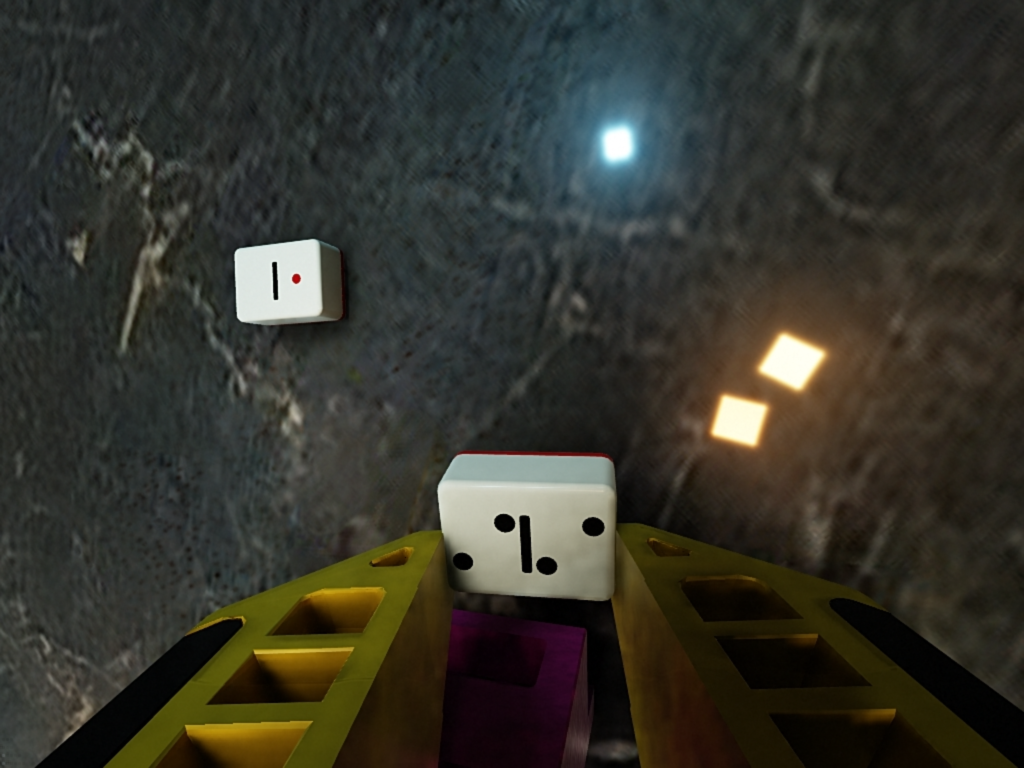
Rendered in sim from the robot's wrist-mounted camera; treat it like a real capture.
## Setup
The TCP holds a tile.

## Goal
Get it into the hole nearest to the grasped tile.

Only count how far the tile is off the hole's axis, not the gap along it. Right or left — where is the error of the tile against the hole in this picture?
Right
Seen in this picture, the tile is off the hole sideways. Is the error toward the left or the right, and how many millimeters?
Toward the right, 12.3 mm
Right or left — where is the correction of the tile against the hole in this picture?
Left
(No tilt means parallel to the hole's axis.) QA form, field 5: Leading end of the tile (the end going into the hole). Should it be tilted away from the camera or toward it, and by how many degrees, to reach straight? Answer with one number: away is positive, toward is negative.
-5°
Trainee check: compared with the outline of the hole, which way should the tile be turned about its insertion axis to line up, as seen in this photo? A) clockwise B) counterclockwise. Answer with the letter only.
A
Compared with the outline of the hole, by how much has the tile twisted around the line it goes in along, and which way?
Anticlockwise, 6°.
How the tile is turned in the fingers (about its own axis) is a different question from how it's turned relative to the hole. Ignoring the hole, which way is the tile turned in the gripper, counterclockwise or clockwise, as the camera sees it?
It's turned clockwise in the gripper.
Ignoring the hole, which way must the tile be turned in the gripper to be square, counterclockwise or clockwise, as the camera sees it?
It must be turned counterclockwise in the gripper.
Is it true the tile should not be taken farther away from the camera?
No
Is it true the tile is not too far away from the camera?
Yes
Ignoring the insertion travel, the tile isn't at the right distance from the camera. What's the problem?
It's too close to the camera.
